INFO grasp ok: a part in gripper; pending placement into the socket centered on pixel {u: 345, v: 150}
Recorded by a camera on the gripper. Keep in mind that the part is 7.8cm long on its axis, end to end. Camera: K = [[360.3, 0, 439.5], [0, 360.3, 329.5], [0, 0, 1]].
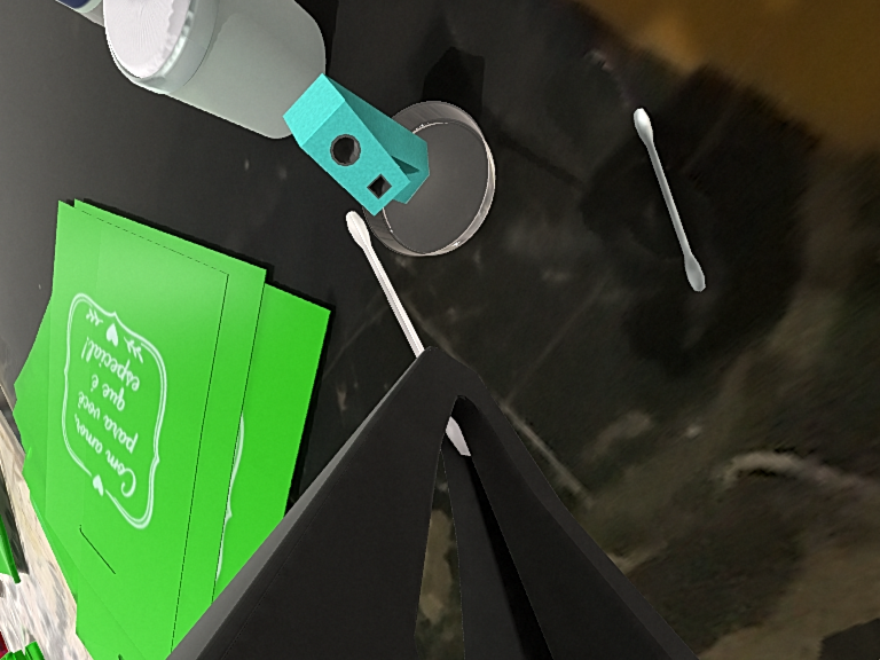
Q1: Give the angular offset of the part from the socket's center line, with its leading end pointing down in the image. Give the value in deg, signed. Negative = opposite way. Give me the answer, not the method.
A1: -3.0
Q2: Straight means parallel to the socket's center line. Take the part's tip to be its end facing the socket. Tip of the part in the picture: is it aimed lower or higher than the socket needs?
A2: higher
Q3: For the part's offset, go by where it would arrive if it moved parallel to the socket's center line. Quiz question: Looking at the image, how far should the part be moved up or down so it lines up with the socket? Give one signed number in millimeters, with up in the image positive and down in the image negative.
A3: +5 mm
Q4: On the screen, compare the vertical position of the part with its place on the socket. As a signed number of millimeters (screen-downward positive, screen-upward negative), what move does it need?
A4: -5 mm
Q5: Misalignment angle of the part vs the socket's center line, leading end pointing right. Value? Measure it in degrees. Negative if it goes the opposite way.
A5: 2.3
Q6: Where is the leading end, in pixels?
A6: x=350, y=213
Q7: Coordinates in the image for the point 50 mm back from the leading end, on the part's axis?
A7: x=414, y=342
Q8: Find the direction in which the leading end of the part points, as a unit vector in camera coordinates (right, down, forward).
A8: [-0.42, -0.76, 0.50]
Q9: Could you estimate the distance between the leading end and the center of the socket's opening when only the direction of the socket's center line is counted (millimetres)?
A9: 26 mm
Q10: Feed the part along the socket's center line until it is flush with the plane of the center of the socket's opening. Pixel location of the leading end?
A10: x=325, y=171
